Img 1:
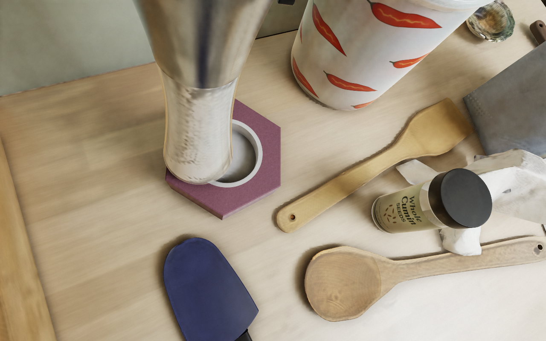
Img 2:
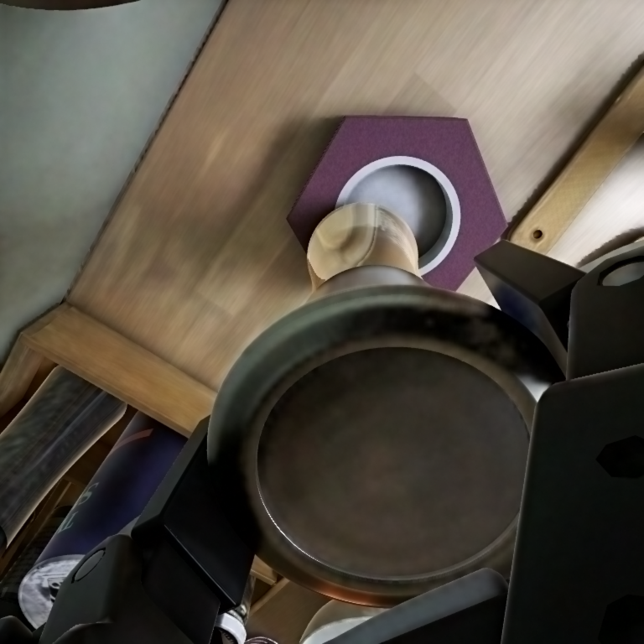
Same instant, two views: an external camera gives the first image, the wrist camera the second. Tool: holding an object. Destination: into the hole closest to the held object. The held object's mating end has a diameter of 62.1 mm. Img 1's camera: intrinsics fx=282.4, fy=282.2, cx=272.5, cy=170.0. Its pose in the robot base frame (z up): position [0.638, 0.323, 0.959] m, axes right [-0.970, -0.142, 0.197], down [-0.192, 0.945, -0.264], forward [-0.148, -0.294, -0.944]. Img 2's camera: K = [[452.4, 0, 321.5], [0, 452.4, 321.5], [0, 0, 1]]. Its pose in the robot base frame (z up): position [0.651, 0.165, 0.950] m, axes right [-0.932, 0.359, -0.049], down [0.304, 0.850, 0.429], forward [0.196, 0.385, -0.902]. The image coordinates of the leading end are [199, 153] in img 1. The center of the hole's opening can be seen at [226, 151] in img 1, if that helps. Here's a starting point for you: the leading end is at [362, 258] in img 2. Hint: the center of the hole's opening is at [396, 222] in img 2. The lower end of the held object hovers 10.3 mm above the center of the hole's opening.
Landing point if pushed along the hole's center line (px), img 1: [199, 156]

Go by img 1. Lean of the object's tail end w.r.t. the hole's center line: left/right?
Right

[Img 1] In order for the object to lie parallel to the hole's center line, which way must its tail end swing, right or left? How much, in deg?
Left, 3°
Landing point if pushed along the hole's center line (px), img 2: [361, 253]
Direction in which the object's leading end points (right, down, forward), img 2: [0.06, -0.33, 0.94]

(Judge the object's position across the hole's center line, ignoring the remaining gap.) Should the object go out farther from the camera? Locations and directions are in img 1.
Yes
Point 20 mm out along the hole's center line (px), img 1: [227, 144]
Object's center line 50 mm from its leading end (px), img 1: [199, 126]

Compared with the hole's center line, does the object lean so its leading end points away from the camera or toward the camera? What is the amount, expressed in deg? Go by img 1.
Toward, 6°

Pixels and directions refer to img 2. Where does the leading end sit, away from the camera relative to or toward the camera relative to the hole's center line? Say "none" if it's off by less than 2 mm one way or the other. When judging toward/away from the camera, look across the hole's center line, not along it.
Away
